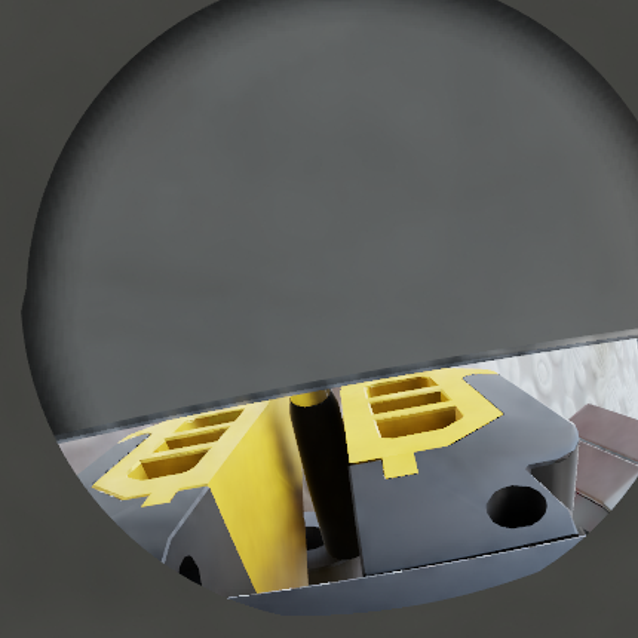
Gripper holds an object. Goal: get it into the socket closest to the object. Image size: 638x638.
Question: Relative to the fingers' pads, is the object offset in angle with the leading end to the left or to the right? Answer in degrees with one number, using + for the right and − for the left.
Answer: 0

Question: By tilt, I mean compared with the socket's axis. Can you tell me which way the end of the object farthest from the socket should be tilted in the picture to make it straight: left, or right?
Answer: Right
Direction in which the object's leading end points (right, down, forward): [0.15, 0.76, 0.63]

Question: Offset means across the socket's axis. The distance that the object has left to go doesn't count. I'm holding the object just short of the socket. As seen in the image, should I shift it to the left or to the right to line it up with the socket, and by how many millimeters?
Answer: To the left, 9 mm

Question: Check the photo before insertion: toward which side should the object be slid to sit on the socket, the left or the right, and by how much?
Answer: The left, 9 mm
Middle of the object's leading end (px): [347, 541]
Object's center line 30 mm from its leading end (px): [320, 435]
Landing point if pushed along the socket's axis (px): [347, 550]

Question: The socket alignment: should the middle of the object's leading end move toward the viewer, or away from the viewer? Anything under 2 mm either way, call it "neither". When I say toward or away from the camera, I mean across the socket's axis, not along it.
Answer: Away

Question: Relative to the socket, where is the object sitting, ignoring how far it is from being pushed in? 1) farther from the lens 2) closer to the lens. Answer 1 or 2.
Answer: 2
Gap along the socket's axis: 2 mm

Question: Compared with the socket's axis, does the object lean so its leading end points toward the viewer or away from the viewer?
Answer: Away
